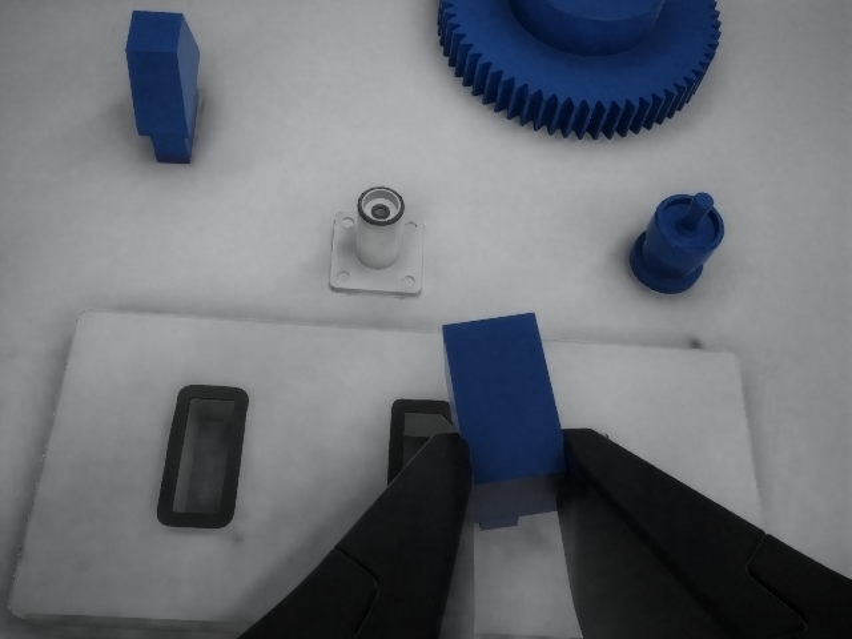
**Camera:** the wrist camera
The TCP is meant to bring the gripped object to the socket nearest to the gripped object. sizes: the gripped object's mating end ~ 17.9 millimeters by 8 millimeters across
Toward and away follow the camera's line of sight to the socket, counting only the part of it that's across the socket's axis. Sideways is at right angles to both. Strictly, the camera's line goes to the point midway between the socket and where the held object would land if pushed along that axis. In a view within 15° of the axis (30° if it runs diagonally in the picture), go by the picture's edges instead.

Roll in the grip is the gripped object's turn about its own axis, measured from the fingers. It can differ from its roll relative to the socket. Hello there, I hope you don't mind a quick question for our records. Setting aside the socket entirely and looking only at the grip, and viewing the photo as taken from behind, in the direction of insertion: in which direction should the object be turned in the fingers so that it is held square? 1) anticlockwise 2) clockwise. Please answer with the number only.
2
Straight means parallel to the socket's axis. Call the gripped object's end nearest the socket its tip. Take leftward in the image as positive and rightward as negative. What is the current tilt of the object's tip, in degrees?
-6.8°
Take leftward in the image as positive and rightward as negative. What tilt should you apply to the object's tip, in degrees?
6.8°
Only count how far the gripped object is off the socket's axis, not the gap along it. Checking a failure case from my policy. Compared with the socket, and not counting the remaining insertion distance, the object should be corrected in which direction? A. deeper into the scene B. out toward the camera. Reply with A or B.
A
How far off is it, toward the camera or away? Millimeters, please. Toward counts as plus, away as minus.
+1.2 mm
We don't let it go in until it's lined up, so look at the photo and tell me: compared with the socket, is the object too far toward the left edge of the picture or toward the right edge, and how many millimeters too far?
Toward the right edge, 9.4 mm
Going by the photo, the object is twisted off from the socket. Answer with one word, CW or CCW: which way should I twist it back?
CW
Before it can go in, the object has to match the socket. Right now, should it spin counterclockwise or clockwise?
clockwise
